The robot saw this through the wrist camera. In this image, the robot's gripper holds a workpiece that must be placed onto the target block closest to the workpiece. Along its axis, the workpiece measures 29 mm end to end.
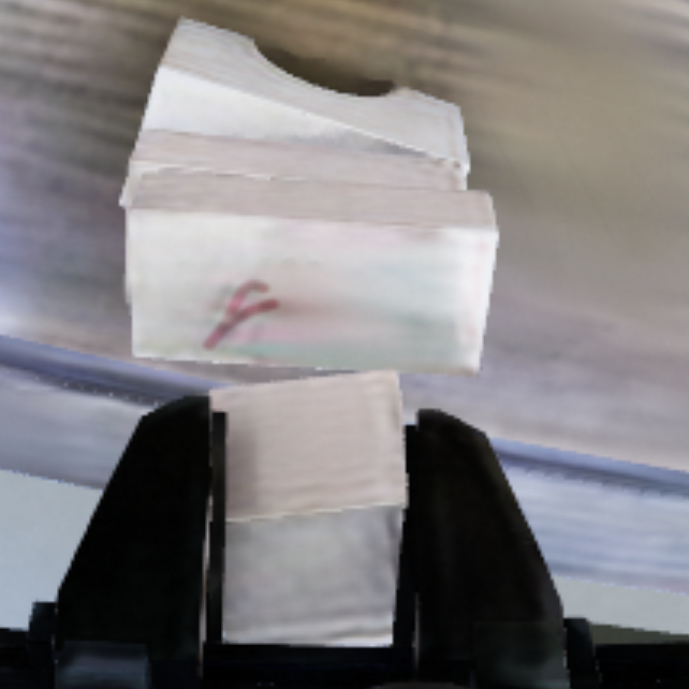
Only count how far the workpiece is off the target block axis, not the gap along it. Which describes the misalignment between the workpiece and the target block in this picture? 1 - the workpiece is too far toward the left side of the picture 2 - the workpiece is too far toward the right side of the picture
2
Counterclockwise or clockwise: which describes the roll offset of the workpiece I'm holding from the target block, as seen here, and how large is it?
Counterclockwise, 11°.
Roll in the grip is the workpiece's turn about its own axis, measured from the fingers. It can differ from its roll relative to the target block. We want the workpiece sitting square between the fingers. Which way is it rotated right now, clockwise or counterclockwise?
Right now it's rotated counterclockwise, by 11°.
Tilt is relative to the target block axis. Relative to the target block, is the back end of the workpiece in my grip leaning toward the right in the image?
Yes
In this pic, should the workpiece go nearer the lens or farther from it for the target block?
Nearer
